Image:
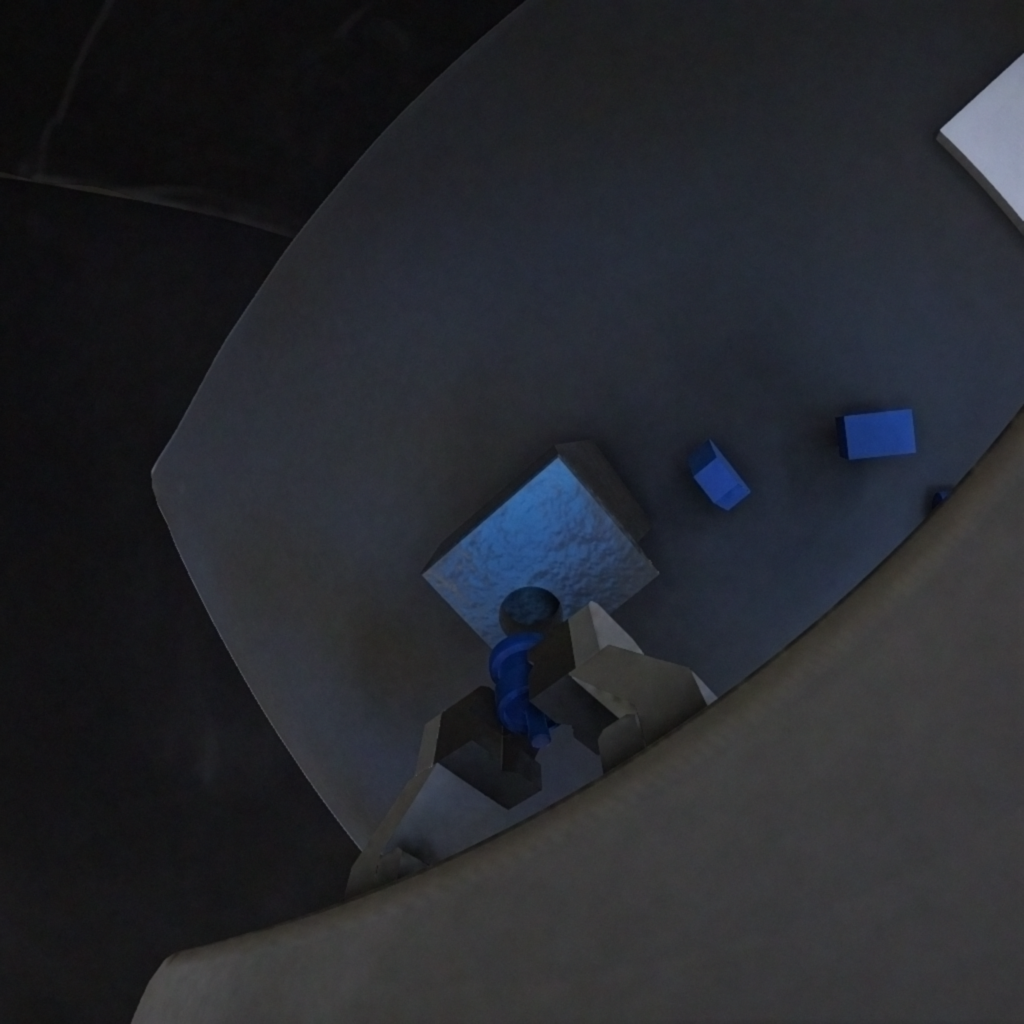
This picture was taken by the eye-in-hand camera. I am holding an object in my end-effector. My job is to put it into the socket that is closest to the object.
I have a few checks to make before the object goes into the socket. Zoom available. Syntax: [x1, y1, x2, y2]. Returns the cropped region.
[450, 560, 730, 840]
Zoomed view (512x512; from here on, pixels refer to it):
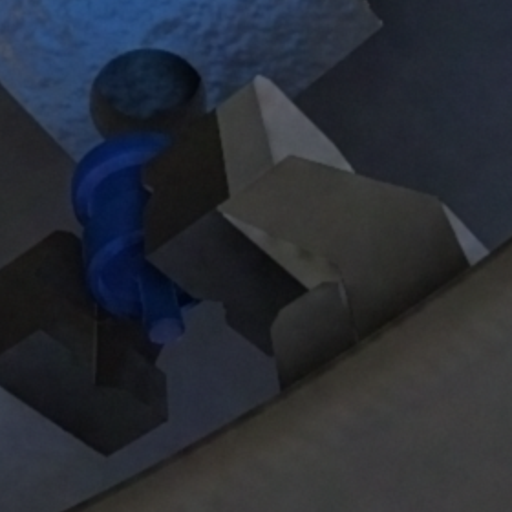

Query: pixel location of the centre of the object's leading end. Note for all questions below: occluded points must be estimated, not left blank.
[136, 180]

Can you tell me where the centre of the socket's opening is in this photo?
[148, 103]

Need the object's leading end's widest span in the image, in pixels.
132

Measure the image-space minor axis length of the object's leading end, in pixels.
98

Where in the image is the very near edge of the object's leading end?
[140, 128]

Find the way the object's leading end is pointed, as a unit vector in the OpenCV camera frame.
[-0.09, -0.42, 0.90]

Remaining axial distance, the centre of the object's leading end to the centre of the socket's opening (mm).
26 mm

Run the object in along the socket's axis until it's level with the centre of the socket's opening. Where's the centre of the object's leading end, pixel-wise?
[140, 95]

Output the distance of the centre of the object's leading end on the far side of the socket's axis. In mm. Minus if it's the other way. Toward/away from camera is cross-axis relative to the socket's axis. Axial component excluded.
-1

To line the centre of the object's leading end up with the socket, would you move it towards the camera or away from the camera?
Away

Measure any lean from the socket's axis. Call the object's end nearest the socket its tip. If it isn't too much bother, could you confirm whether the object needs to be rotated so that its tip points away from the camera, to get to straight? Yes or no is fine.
Yes

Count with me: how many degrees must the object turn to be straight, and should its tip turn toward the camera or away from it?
14 degrees, away from the camera.

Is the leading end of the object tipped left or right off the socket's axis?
Left

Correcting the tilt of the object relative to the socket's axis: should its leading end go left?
No

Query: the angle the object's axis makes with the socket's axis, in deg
16

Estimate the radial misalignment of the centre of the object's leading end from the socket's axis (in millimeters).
2
